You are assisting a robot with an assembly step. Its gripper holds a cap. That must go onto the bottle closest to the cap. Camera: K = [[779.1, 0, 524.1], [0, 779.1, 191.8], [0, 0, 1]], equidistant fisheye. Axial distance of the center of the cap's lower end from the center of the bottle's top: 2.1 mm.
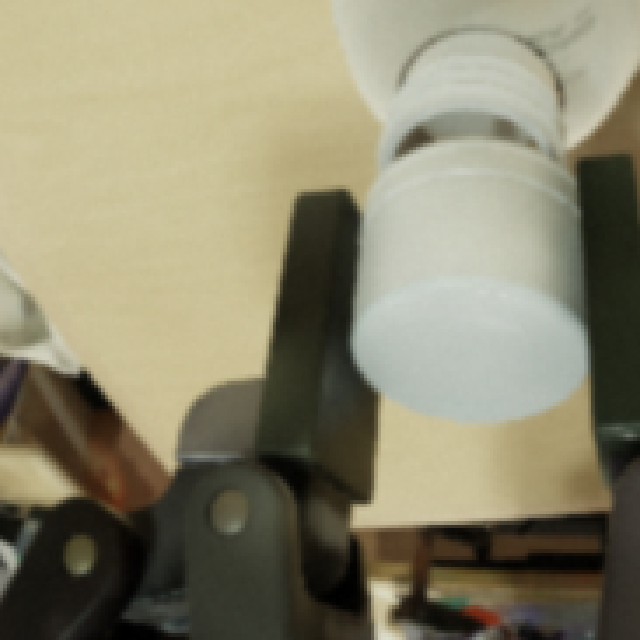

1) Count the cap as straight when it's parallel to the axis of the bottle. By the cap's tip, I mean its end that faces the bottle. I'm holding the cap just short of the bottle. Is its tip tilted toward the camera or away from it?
Toward the camera.

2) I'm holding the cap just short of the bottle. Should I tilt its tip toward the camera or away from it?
Away from the camera.

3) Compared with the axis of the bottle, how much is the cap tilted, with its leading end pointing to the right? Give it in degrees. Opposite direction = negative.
-1

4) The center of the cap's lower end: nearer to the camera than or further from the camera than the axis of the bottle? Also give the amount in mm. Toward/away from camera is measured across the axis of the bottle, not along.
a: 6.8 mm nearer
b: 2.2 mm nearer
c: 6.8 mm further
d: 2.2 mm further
c
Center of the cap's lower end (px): (479, 228)
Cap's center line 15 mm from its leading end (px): (474, 310)
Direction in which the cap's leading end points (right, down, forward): [0.01, -0.67, 0.74]
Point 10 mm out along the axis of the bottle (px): (463, 223)
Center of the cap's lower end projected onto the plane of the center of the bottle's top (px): (480, 218)
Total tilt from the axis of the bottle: 6°
